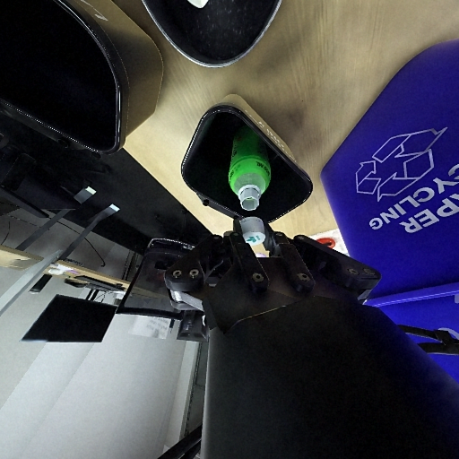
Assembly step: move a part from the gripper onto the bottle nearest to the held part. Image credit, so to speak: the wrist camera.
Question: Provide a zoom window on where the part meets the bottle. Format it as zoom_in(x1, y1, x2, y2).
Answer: zoom_in(180, 170, 280, 270)
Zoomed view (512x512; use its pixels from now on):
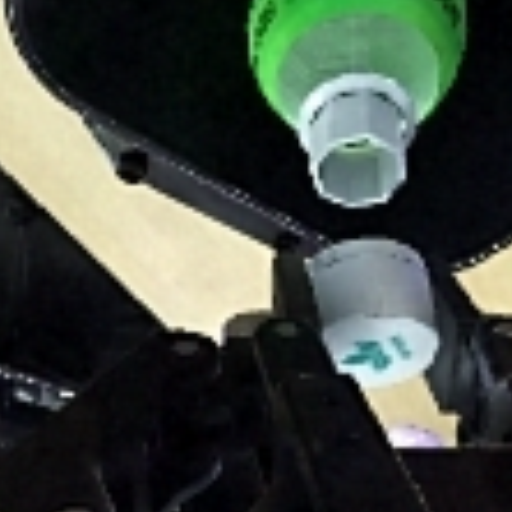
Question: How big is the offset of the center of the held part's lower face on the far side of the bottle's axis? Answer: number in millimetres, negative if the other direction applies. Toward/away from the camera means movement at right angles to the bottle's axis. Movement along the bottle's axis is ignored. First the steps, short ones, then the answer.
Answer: Leading end at (360, 279), bottle at (357, 173)
Gap along the axis ≈ 30.9 mm
Pushed straight on, it lands at (359, 188)
Its miss has a component of 15.5 px further from the camera
Scale that way ≈ 2.93 px/mm
Offset = 15.5 / 2.93 = 5.3 mm
Final answer: +5.3
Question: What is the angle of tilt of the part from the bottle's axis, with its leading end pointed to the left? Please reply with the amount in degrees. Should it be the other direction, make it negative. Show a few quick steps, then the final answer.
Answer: Leading end at (360, 279)
20 mm back along its center line: (371, 352)
If it were straight, that would be at (362, 351)
The difference has a component of 9.1 px to the right
At about 4.7 px/mm, that's 9.1 / 4.7 = 1.9 mm
Its rear end leans asin(1.9 / 20) = 5° that way, so its leading end points to the left
Final answer: +5
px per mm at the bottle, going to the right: 4.0
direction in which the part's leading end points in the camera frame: [-0.02, -0.80, 0.60]
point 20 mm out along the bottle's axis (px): (358, 230)
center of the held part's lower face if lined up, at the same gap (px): (359, 265)
